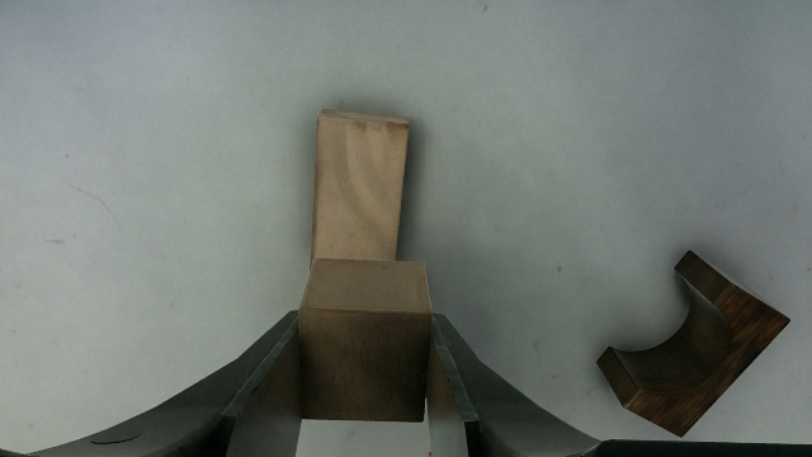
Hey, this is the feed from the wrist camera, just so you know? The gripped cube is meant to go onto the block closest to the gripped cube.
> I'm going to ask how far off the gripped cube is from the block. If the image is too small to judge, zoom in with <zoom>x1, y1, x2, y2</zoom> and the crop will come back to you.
<zoom>160, 7, 610, 457</zoom>
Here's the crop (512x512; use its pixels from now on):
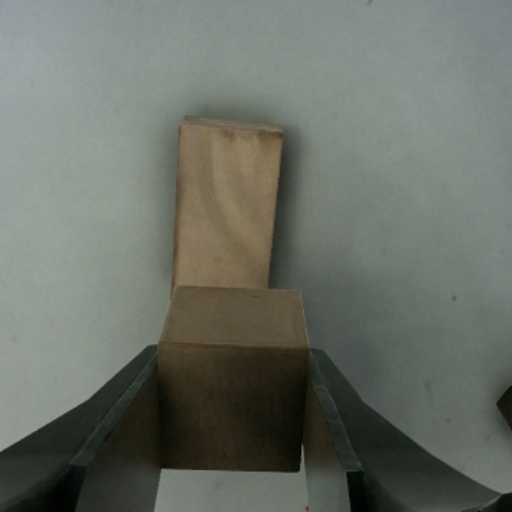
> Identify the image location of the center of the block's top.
(220, 272)
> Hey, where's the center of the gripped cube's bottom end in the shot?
(235, 342)
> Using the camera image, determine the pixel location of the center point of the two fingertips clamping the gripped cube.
(234, 336)
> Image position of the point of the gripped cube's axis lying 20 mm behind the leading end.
(233, 385)
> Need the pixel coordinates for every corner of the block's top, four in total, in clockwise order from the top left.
(178, 122), (284, 132), (256, 400), (165, 394)
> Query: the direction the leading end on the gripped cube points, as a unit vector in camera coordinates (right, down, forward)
[-0.03, -0.34, 0.94]
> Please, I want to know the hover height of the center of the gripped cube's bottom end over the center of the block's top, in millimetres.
45
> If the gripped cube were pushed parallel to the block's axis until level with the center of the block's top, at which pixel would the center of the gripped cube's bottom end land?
(239, 272)
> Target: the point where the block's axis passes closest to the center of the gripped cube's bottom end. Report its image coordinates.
(212, 343)
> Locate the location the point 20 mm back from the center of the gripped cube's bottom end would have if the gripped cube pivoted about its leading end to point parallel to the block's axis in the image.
(233, 386)
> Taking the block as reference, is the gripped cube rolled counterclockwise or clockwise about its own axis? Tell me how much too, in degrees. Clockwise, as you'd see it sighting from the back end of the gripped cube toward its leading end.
2° counterclockwise
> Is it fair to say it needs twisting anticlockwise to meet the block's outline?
No
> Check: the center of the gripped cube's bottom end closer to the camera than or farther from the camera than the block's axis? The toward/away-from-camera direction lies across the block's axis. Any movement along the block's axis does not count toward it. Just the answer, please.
Closer
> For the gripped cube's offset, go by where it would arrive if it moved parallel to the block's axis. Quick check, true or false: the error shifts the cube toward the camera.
True
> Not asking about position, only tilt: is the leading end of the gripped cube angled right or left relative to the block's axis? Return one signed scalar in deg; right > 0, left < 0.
0
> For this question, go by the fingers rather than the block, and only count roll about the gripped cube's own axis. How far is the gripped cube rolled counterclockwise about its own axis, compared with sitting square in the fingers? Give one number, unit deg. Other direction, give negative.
-2
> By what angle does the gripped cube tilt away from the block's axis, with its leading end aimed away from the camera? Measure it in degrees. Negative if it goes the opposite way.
1
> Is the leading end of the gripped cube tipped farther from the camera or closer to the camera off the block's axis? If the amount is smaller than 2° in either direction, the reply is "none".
none
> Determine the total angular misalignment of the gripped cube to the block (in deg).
1
